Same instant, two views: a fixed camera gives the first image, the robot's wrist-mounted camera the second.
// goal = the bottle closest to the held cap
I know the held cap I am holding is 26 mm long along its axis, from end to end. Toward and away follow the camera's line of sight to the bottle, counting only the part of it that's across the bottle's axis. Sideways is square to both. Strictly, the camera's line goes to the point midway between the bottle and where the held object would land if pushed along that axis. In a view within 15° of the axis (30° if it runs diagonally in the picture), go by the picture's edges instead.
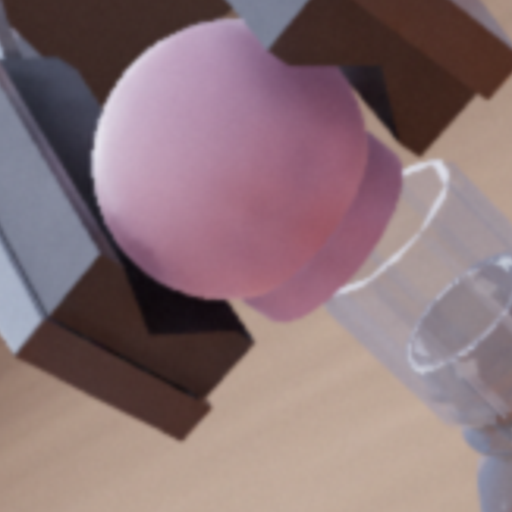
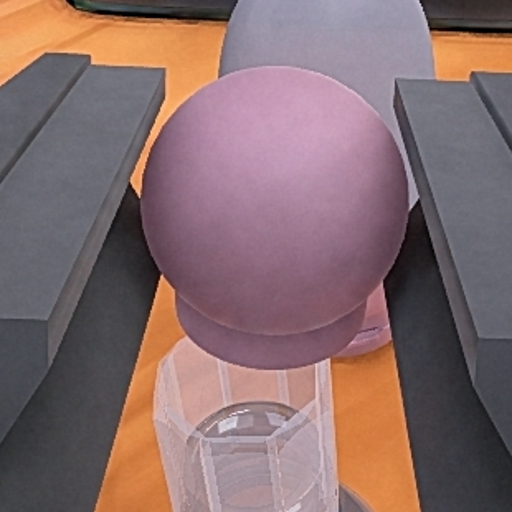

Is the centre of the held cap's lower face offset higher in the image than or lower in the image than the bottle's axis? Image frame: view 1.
Lower

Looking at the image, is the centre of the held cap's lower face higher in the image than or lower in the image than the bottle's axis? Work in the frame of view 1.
Lower

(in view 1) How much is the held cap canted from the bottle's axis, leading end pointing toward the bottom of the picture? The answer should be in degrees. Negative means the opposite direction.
-7

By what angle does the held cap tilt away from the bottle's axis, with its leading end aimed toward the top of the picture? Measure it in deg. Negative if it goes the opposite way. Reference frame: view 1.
7

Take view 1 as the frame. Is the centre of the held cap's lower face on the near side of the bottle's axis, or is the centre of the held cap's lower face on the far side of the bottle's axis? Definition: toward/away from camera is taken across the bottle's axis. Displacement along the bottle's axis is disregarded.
Near side

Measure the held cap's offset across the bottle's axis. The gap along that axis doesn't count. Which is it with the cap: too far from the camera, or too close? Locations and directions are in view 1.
Too close to the camera, 5 mm.
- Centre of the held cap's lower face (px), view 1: (331, 237)
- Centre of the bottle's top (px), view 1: (380, 228)
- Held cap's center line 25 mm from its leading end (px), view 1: (130, 89)
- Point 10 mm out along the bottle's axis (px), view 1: (312, 160)
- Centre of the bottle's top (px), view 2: (241, 376)
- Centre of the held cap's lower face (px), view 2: (270, 303)
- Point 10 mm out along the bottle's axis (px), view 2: (231, 305)
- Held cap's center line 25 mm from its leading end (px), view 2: (279, 91)
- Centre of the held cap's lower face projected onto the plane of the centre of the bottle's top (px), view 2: (274, 337)
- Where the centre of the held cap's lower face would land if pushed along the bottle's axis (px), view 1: (365, 270)

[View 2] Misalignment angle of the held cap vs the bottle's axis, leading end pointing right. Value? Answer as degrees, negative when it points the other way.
-7
